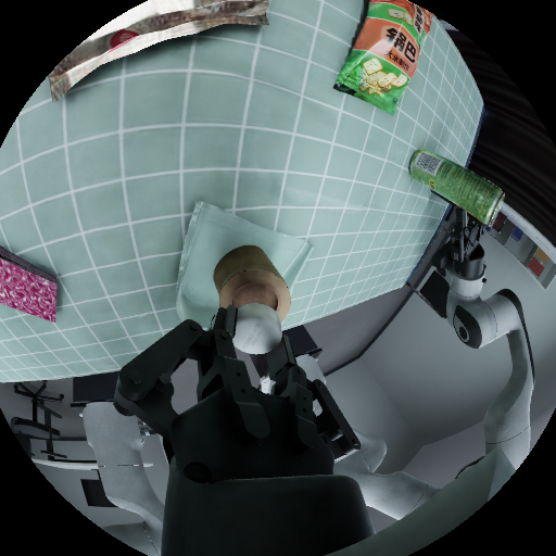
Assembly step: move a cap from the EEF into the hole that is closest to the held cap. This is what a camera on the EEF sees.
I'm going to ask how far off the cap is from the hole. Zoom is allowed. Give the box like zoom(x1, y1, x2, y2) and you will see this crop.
zoom(210, 280, 320, 390)
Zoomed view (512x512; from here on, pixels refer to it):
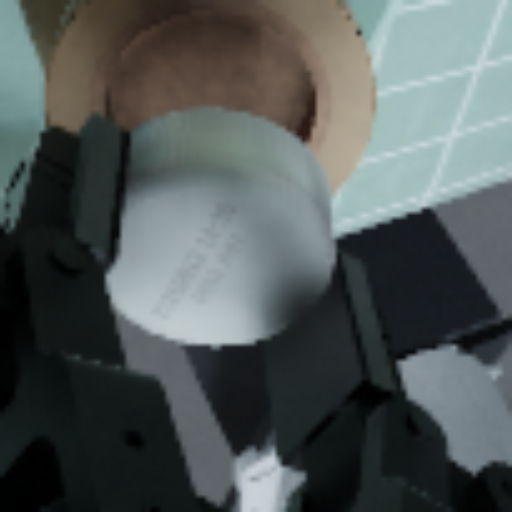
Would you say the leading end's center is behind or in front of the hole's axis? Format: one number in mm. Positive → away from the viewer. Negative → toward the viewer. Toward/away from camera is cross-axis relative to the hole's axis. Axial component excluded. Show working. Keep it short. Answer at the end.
Leading end at [213, 204], hole at [210, 110]
Gap along the axis ≈ 29.0 mm
Pushed straight in, it lands at [210, 124]
Its miss has a component of 13.4 px away from the viewer
Scale that way ≈ 4.41 px/mm
Offset = 13.4 / 4.41 = 3.0 mm
So: +3.0
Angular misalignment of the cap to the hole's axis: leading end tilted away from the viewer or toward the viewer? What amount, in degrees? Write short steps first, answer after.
Leading end at [213, 204]
10 mm back along its center line: [210, 242]
If it were straight, that would be at [215, 237]
The difference has a component of 5.3 px away from the viewer
At about 4.86 px/mm, that's 5.3 / 4.86 = 1.1 mm
Its tail end leans asin(1.1 / 10) = 6° that way, so its leading end points toward the viewer
So: toward, 6°
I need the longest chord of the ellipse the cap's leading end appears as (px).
236 px
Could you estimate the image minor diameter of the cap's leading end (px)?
181 px
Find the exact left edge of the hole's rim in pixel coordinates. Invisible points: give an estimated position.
[104, 114]
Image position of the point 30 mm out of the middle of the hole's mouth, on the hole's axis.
[214, 193]
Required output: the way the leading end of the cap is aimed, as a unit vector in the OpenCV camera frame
[-0.03, -0.46, 0.89]
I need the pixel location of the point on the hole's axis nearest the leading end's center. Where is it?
[213, 189]
